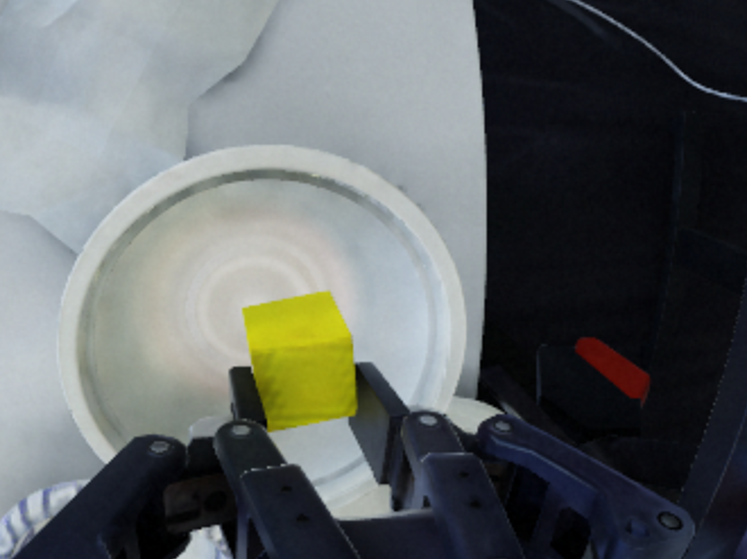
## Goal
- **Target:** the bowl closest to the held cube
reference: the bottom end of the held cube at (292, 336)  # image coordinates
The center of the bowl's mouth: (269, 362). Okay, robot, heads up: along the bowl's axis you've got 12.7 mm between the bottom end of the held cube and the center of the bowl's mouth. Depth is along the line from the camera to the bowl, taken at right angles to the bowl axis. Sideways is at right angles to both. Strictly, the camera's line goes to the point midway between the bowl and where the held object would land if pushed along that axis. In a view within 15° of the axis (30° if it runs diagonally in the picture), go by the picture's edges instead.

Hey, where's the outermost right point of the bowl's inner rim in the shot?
(446, 304)
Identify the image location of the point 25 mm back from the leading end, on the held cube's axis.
(305, 379)
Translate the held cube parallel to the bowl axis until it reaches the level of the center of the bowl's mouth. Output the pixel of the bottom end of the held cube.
(286, 321)
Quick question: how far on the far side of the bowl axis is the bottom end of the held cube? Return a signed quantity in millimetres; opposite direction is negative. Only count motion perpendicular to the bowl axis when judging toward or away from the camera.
-13.5
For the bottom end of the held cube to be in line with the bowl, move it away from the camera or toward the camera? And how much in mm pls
away, 13.5 mm
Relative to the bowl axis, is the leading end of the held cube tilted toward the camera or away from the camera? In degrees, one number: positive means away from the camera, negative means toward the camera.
-6.7
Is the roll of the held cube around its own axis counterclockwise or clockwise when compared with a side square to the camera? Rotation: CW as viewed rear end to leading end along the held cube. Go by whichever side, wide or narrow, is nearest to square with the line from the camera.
clockwise
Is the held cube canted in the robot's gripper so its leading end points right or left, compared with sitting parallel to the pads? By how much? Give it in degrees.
right, 0.6°
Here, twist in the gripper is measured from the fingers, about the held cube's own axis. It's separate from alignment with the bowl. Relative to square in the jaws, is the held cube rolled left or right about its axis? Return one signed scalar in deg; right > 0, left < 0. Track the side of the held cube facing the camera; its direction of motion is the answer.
-11.5
